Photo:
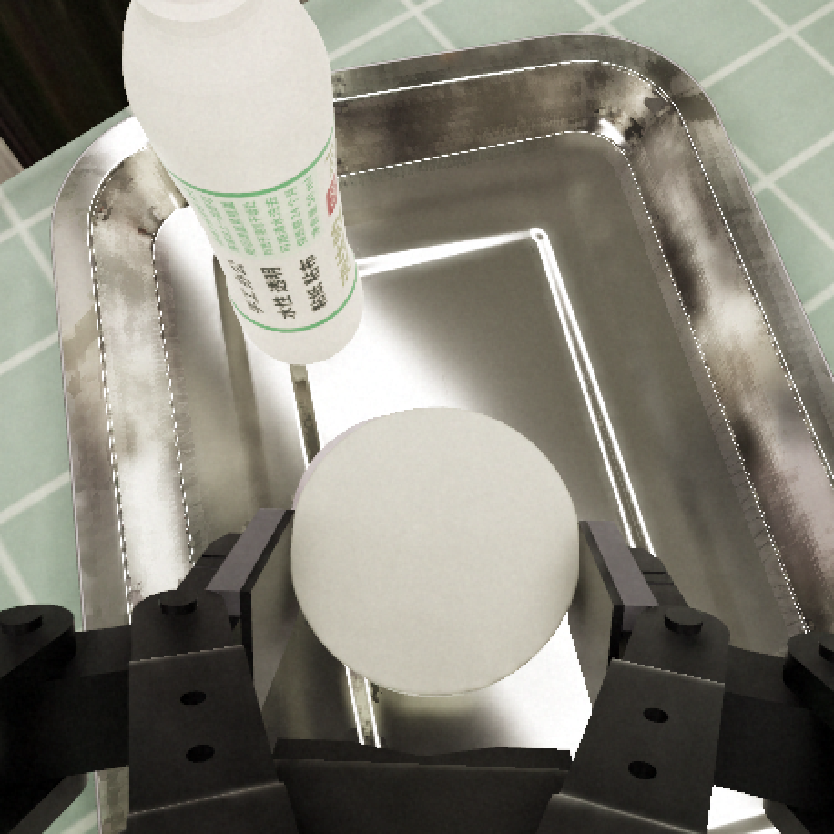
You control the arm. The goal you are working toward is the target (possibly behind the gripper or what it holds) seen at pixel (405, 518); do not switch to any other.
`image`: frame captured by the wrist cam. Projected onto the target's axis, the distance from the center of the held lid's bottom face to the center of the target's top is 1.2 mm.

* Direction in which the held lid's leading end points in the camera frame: [0.00, 0.33, 0.94]
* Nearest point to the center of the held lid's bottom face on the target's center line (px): [405, 517]
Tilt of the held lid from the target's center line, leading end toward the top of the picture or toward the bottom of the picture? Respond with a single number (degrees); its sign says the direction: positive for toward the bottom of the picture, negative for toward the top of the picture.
-1
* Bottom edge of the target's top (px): [403, 637]
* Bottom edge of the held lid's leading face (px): [435, 697]
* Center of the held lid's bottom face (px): [435, 554]
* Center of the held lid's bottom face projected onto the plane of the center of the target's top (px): [435, 555]
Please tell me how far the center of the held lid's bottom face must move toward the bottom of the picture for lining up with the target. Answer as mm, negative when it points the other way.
-7
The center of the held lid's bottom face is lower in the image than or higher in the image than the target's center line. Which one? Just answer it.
Lower
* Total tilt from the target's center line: 1°
